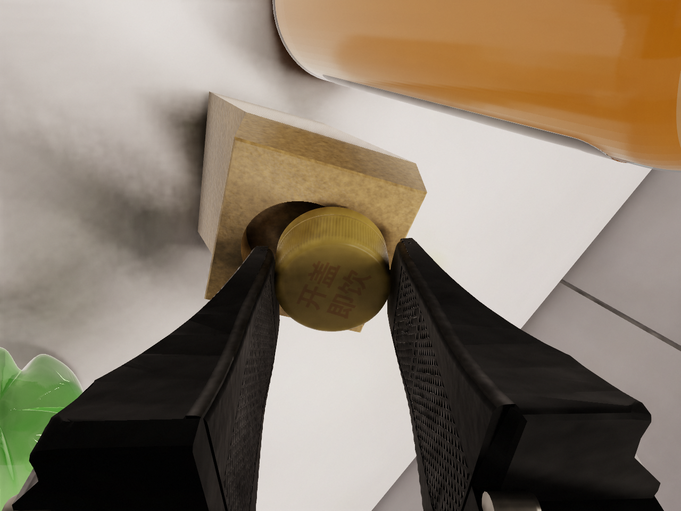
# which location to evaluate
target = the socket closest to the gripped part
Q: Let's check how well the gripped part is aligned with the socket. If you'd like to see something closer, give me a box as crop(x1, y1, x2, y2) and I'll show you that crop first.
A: crop(200, 0, 560, 360)
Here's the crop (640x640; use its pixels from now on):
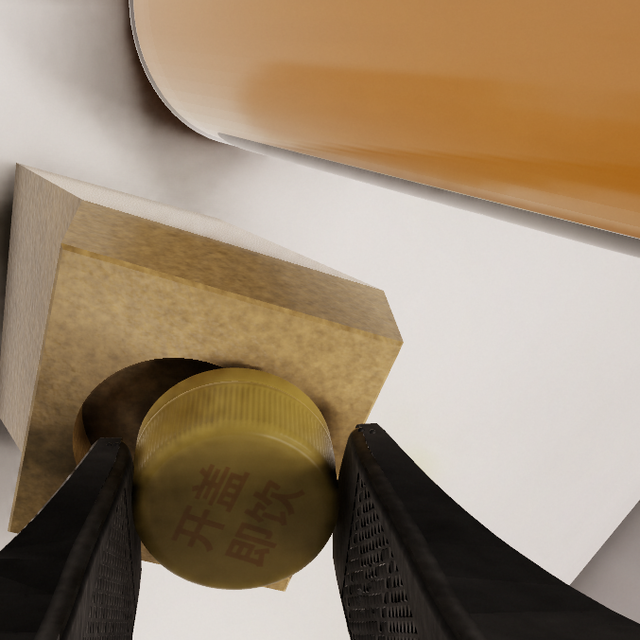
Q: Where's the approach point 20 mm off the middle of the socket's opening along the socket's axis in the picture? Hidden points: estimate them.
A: (170, 529)
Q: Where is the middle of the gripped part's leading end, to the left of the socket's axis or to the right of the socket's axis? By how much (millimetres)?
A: Right, 9.1 mm
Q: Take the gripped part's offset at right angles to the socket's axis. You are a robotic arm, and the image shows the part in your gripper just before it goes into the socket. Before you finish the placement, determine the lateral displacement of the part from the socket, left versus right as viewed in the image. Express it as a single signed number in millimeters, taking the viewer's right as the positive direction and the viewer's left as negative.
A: +9.1 mm
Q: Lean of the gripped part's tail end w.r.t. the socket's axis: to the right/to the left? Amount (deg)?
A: Right, 1°
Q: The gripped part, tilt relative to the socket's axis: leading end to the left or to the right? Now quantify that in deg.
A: Left, 1°
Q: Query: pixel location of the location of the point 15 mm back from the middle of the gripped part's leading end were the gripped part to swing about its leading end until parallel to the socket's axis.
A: (234, 513)
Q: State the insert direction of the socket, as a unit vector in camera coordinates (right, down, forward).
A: [-0.02, -0.58, 0.82]
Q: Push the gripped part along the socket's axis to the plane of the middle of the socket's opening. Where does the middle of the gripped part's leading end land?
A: (234, 440)
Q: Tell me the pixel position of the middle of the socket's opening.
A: (178, 450)
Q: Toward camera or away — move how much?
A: 2.6 mm away from the camera.
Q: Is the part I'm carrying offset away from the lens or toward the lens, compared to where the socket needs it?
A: It's offset toward the lens.
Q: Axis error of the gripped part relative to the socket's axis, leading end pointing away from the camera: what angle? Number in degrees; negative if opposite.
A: 2
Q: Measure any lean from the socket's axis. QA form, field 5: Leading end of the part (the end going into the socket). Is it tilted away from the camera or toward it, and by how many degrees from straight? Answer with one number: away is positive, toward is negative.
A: 2°
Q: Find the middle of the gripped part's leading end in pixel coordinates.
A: (234, 453)
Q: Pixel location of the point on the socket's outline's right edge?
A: (282, 455)
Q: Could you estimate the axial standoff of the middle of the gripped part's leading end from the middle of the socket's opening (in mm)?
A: 3.8 mm
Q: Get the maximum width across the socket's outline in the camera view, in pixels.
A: 210 px
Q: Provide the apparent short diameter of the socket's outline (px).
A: 172 px
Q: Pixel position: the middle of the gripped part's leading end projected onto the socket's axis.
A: (177, 464)
